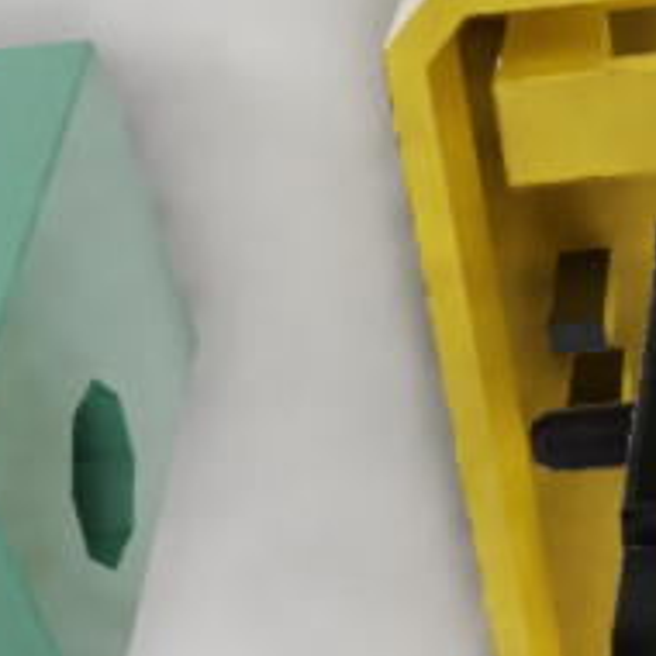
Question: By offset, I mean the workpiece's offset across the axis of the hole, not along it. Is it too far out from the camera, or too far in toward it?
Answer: Too far in toward the camera, 2.4 mm.
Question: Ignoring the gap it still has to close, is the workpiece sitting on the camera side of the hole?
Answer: Yes
